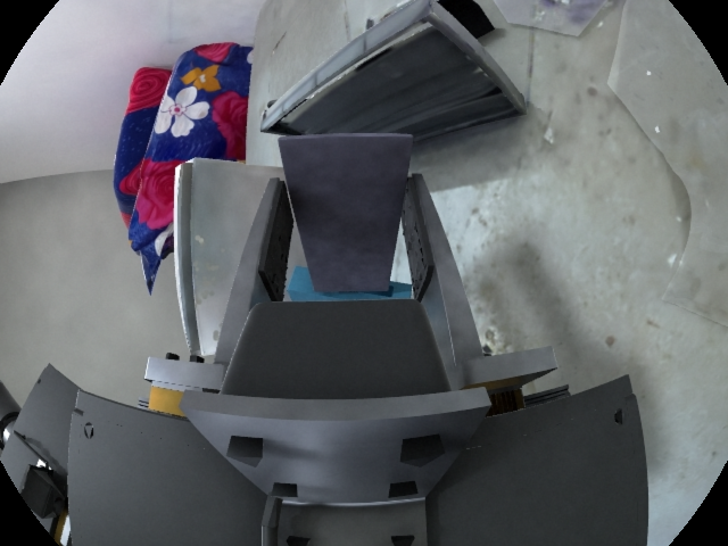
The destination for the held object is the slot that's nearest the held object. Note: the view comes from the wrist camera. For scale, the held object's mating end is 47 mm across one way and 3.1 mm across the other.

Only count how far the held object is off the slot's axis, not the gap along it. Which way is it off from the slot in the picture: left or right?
Left
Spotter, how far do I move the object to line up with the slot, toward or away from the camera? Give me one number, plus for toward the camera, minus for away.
-5 mm
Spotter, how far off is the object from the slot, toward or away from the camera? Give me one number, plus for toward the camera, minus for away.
+5 mm
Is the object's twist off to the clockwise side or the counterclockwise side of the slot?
counterclockwise
